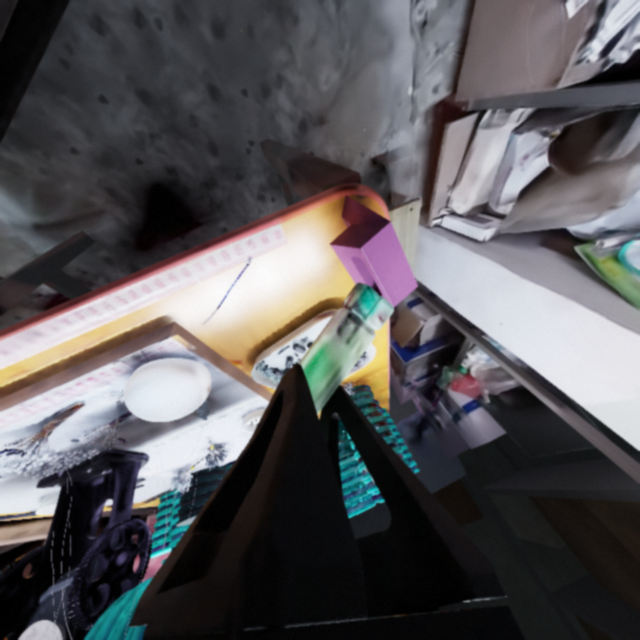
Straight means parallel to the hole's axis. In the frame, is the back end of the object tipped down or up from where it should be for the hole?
down

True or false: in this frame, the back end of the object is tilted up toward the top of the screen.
False

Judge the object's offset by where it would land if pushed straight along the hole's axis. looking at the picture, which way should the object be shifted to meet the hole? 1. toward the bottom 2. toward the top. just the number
2

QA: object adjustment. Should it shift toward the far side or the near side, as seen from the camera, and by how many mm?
Far side, 12.4 mm

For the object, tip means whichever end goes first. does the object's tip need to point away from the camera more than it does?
yes

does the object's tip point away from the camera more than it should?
no

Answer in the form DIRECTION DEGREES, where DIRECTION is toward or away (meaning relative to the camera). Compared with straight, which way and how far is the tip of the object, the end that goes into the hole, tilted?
toward 4
